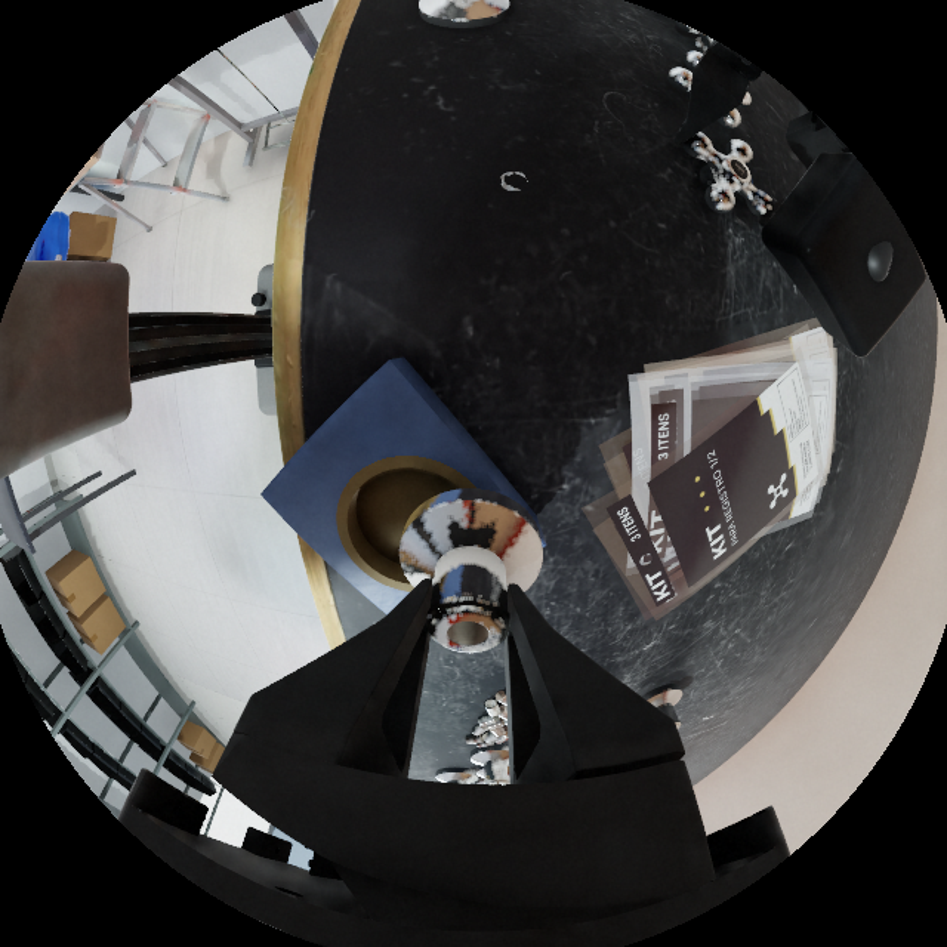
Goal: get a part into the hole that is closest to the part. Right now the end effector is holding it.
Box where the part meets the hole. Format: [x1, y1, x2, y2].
[290, 290, 690, 690]
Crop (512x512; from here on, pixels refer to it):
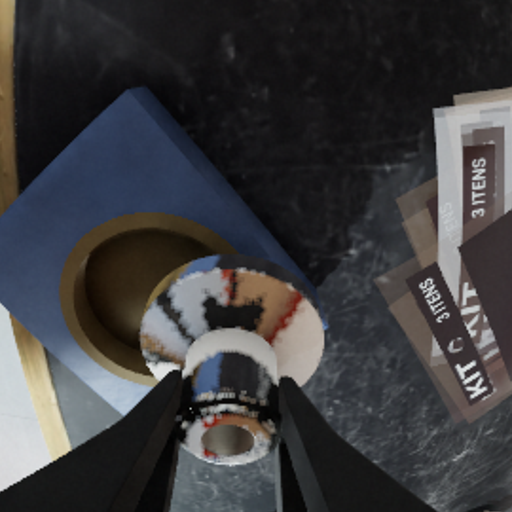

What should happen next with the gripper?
Tilt the part's tail end 5.0 degrees closer to the camera, pivoting on its leading end. Move the part 26 mm left and 7 mm farther from the camera. Then guide it straight in.
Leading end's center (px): (232, 332)
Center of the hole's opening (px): (156, 310)
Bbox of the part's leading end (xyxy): [143, 254, 321, 393]
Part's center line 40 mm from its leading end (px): (228, 432)
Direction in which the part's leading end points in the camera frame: [0.02, -0.44, 0.90]
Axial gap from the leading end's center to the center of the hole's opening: 18 mm
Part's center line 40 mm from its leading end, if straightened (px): (232, 423)
